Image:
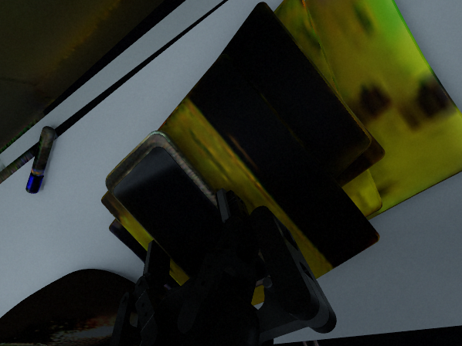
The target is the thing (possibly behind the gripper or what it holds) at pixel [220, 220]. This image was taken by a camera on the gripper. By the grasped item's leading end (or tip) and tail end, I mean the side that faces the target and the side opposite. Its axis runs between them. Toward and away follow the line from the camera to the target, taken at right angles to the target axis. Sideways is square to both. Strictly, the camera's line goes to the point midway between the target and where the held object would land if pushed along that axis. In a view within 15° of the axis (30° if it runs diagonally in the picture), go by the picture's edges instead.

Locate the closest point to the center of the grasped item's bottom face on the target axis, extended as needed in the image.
[219, 222]
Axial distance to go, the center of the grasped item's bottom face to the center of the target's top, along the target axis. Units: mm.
5.9 mm
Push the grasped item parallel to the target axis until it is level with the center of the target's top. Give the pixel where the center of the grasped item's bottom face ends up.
[193, 220]
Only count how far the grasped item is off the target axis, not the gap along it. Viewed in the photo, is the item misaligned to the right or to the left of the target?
Left
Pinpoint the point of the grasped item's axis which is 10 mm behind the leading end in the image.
[189, 228]
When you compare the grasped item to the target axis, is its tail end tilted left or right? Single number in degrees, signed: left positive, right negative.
-3
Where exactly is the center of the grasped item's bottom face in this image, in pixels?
[192, 222]
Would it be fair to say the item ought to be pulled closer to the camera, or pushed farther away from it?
pulled
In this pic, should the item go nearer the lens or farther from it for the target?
Nearer
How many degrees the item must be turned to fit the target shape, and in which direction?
3° counterclockwise
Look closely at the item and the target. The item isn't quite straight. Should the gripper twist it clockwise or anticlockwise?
anticlockwise
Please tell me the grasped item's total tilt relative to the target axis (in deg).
3°
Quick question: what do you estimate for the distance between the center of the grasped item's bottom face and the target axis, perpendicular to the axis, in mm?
24.5 mm
